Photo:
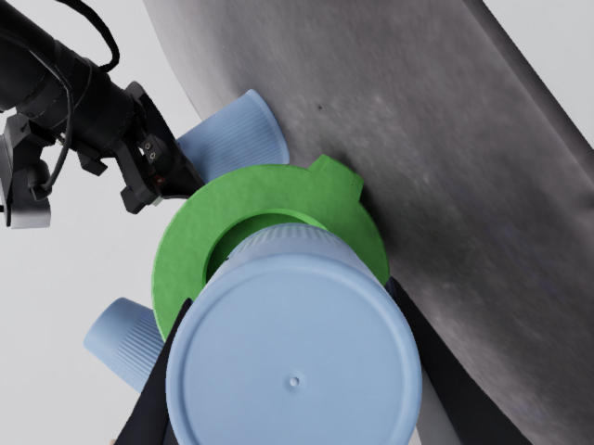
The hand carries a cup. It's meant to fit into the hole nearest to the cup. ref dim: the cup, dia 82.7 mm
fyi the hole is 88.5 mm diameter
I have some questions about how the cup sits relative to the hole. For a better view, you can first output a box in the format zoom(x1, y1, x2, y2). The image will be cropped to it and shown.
zoom(200, 105, 540, 445)
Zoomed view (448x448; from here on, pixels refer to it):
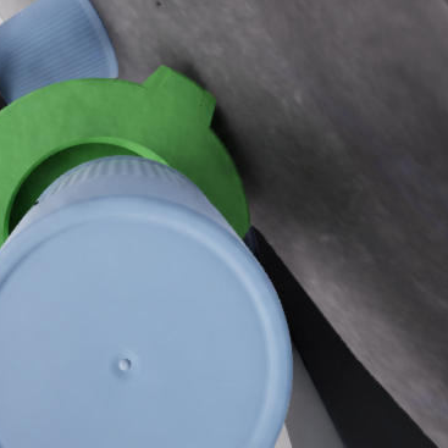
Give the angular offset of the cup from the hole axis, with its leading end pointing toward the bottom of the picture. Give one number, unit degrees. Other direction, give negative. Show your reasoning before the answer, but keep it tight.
Leading end at (123, 259)
50 mm back along its center line: (123, 288)
If it were straight, that would be at (149, 284)
The difference has a component of 3.7 px toward the bottom of the picture
At about 3.55 px/mm, that's 3.7 / 3.55 = 1.0 mm
Its tail end leans asin(1.0 / 50) = 1° that way, so its leading end points toward the top of the picture
Final answer: -1
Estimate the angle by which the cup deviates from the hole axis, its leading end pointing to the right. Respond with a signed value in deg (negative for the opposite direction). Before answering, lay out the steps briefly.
Leading end at (123, 259)
50 mm back along its center line: (123, 288)
If it were straight, that would be at (149, 284)
The difference has a component of 25.3 px to the left
At about 3.42 px/mm, that's 25.3 / 3.42 = 7.4 mm
Its tail end leans asin(7.4 / 50) = 9° that way, so its leading end points to the right
Final answer: 9
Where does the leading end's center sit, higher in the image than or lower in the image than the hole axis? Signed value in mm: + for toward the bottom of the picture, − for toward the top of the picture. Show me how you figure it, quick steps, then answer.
Leading end at (123, 259), hole at (102, 232)
Gap along the axis ≈ 28.6 mm
Pushed straight in, it lands at (113, 251)
Its miss has a component of 18.7 px toward the bottom of the picture
Scale that way ≈ 2.21 px/mm
Offset = 18.7 / 2.21 = 8.5 mm
Final answer: 8.5
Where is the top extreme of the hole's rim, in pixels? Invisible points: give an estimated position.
(103, 136)
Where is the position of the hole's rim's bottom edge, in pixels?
(102, 332)
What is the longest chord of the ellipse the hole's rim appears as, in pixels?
197
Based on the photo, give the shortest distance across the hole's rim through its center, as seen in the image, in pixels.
191
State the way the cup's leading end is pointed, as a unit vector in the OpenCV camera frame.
[-0.02, 0.07, 1.00]
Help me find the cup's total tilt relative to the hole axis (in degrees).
9
